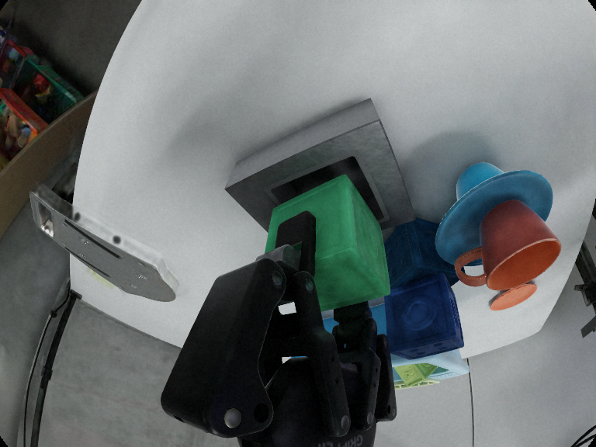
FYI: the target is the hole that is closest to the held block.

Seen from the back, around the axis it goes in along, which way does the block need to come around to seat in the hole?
Clockwise

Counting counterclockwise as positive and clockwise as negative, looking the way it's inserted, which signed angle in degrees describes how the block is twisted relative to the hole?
4°

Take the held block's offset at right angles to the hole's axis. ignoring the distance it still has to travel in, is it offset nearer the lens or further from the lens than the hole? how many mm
further from the lens, 8.9 mm
